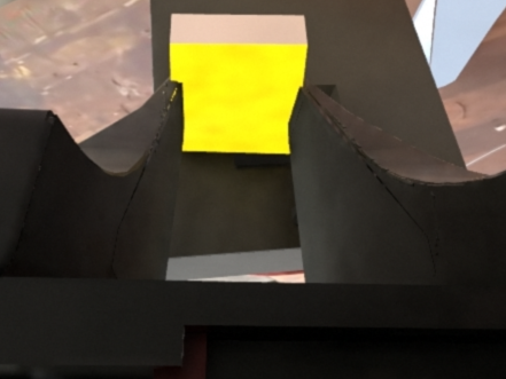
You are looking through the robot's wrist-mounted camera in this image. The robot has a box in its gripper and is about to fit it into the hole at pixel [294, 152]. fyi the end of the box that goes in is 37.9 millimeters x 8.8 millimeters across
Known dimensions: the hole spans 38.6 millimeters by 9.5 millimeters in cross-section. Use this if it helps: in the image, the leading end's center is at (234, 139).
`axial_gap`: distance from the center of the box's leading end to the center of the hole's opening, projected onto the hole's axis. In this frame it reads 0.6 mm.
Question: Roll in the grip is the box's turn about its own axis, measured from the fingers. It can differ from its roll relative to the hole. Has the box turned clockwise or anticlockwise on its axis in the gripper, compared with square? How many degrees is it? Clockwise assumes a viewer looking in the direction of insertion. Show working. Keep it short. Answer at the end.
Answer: Across its leading end, its midline runs from (173, 137) to (293, 141)
Square in the fingers, that would run from (173, 136) to (293, 143)
So it's rolled about 2° anticlockwise
Answer: Anticlockwise, 2°
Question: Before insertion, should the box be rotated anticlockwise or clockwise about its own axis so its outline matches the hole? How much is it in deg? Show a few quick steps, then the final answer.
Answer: Across its leading end, its midline runs from (173, 137) to (293, 141)
Matched to the hole, that would run from (173, 142) to (292, 136)
So it's rolled about 5° clockwise
Answer: Anticlockwise, 5°
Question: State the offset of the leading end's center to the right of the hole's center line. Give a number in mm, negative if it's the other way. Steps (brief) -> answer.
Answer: Leading end at (234, 139), hole at (294, 152)
Gap along the axis ≈ 0.6 mm
Pushed straight in, it lands at (233, 140)
Its miss has a component of 61.0 px to the left
Scale that way ≈ 3.2 px/mm
Offset = 61.0 / 3.2 = 19.1 mm
Answer: -19.1
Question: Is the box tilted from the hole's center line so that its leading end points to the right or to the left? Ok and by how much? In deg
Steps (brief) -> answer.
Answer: Leading end at (234, 139)
50 mm back along its center line: (255, 35)
If it were straight, that would be at (258, 35)
The difference has a component of 3.3 px to the left
At about 4.25 px/mm, that's 3.3 / 4.25 = 0.8 mm
Its back end leans asin(0.8 / 50) = 1° that way, so its leading end points to the right
Answer: Right, 1°
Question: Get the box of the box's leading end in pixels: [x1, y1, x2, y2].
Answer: [172, 125, 294, 153]
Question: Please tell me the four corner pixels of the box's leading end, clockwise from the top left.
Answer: (173, 125), (292, 129), (294, 153), (172, 150)
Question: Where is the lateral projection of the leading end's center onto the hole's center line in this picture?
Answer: (294, 151)
